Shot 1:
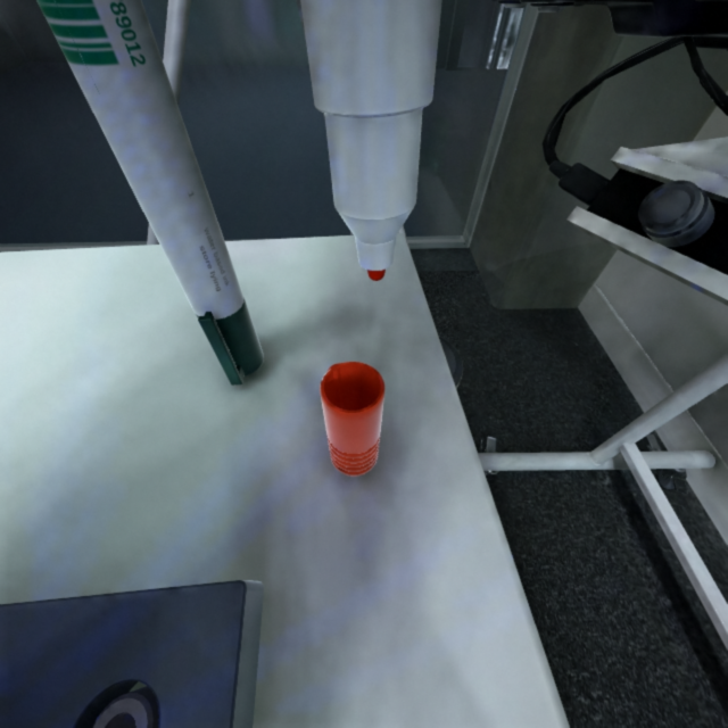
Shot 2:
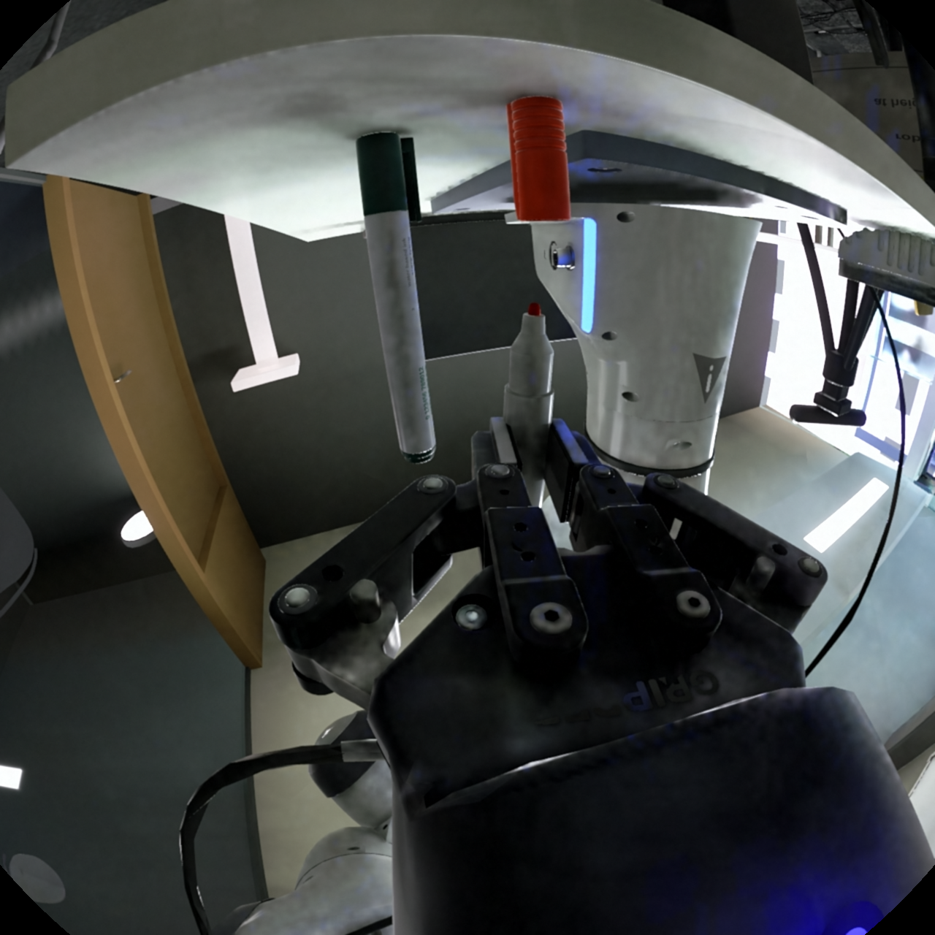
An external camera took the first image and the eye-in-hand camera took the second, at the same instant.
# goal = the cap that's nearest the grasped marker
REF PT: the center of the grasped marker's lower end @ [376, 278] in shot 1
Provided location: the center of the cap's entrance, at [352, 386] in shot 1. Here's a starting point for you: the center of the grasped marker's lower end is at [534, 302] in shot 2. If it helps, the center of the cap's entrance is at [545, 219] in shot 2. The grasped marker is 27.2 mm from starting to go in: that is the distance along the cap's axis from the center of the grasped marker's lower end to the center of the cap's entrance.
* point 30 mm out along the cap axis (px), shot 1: [350, 297]
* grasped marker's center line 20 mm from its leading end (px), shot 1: [374, 176]
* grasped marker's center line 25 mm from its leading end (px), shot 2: [530, 374]
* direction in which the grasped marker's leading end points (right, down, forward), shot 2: [0.00, -0.84, -0.54]
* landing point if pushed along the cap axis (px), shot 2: [529, 219]
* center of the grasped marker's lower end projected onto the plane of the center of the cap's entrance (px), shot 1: [372, 358]
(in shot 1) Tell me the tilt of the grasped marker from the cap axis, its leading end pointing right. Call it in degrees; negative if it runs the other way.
3
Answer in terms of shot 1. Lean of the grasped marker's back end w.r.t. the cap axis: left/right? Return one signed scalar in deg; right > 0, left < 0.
-3
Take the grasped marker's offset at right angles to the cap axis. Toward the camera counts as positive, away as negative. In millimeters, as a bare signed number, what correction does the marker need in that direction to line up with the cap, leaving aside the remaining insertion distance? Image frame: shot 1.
9.2
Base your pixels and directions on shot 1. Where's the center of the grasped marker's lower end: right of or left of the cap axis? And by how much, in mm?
5.1 mm right
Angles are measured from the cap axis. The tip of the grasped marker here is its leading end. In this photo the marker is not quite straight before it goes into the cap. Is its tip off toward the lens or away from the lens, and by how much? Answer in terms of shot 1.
Toward the lens, 5°
